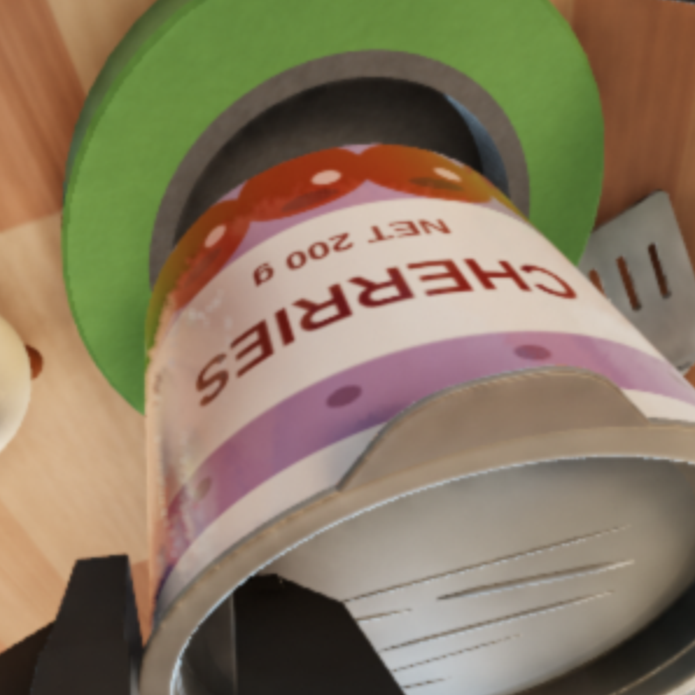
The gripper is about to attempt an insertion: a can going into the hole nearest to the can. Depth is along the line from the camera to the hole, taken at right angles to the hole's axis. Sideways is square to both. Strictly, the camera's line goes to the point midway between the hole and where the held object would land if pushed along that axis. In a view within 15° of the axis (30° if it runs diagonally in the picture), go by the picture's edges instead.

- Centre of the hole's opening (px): (344, 264)
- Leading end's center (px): (341, 339)
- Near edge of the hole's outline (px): (258, 115)
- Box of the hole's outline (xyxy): [171, 77, 510, 399]
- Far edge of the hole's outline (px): (406, 372)
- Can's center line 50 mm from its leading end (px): (455, 625)
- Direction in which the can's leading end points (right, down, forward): [-0.12, -0.65, 0.75]
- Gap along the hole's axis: 23.9 mm
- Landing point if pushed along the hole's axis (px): (302, 269)

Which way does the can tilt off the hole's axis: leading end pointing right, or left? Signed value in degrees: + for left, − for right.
-4

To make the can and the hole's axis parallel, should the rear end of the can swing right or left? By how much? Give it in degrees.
Right, 4°
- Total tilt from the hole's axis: 5°
